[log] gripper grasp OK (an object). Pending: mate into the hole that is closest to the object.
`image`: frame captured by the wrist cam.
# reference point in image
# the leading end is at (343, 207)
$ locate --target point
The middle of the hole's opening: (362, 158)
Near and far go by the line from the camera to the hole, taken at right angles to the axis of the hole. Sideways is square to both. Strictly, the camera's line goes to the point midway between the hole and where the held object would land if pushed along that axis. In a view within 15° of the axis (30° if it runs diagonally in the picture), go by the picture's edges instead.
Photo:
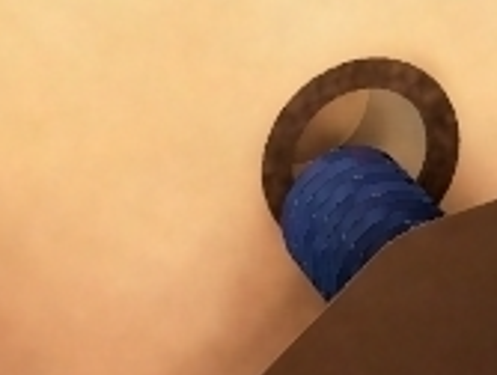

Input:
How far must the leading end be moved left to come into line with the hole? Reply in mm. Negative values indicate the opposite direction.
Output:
-2.8
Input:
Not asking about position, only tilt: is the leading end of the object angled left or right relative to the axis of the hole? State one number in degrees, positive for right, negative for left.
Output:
1
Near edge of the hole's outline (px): (318, 111)
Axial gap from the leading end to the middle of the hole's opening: 2.3 mm
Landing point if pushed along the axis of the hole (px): (329, 192)
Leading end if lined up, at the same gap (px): (377, 173)
